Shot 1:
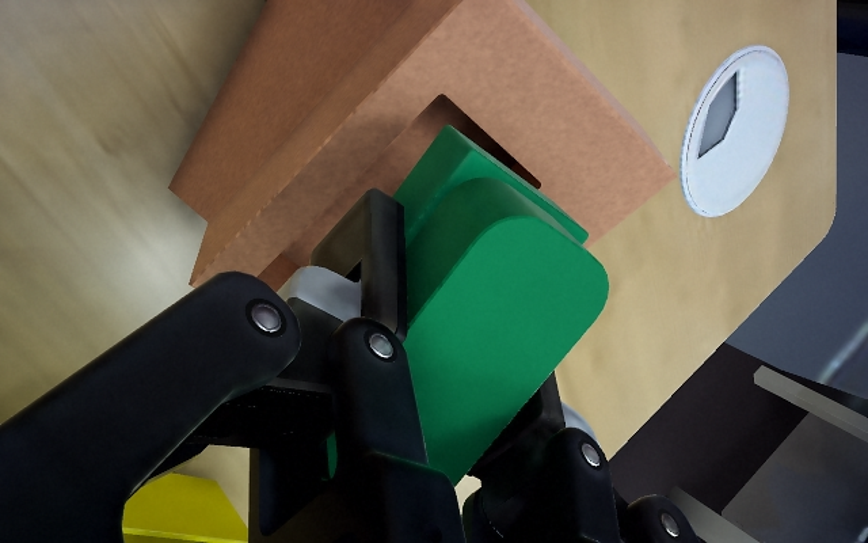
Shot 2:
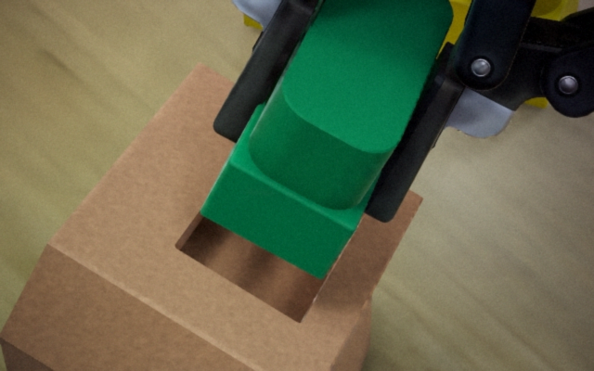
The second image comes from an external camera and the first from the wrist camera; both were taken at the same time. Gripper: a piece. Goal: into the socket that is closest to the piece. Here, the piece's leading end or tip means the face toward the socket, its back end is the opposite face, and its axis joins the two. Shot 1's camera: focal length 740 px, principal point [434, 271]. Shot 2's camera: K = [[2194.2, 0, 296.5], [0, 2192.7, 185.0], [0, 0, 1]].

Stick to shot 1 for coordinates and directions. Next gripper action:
Swing the piece's back end 9° left and 10° farther from the camera, pivoting on its leading end. Twist it 5° clockwise, as seen from its back end. Shift the piece 3.4 mm left. Then push it straight in.
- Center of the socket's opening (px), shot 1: [395, 233]
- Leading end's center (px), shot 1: [414, 281]
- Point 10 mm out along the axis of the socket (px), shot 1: [396, 257]
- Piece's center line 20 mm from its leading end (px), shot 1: [435, 325]
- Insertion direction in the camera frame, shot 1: [-0.08, -0.58, 0.81]
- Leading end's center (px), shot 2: [303, 157]
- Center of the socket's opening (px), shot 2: [280, 219]
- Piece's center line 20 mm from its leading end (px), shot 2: [337, 103]
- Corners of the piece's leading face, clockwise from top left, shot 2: [287, 43], [400, 106], [322, 281], [198, 213]
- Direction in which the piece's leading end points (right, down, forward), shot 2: [-0.37, 0.60, 0.71]
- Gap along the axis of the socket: 19.4 mm
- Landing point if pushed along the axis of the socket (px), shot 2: [268, 218]
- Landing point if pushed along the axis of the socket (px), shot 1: [409, 233]
